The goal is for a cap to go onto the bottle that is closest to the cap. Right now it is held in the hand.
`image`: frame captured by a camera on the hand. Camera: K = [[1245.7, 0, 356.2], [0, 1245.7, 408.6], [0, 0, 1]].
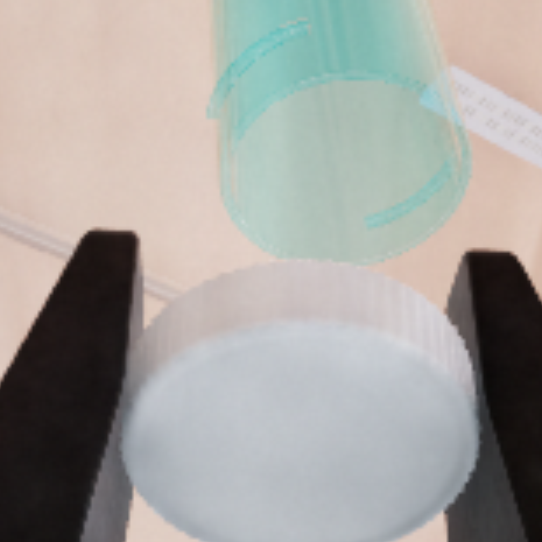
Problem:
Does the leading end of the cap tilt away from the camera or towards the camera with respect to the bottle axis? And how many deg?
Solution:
Away, 5°
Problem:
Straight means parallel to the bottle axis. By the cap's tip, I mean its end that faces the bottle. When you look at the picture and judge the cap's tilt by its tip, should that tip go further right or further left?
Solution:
The tip should go further left.
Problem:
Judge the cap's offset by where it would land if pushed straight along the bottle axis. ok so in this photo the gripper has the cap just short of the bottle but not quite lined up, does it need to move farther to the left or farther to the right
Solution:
farther to the right
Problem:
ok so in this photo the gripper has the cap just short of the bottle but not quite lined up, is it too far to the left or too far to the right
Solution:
too far to the left
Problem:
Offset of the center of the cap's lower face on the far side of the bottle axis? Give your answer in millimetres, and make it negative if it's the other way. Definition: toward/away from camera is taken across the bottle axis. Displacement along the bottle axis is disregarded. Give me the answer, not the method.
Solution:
-1.0
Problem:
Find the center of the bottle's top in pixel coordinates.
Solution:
[346, 178]
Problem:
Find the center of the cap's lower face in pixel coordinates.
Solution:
[300, 391]
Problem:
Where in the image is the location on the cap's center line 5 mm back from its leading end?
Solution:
[301, 439]
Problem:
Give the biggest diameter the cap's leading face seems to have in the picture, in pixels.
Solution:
347 px
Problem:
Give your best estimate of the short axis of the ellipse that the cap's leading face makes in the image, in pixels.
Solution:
245 px
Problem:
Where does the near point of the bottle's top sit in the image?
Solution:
[335, 71]
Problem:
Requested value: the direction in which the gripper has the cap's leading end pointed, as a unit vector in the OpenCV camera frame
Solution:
[-0.05, -0.72, 0.69]
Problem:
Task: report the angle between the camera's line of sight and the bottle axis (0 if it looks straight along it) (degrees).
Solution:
41°
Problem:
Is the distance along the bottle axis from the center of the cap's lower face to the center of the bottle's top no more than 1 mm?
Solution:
No
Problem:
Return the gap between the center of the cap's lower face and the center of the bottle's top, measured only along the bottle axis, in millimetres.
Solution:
24.6 mm
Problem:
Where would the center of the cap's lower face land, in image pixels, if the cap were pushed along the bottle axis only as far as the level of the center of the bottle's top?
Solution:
[276, 179]
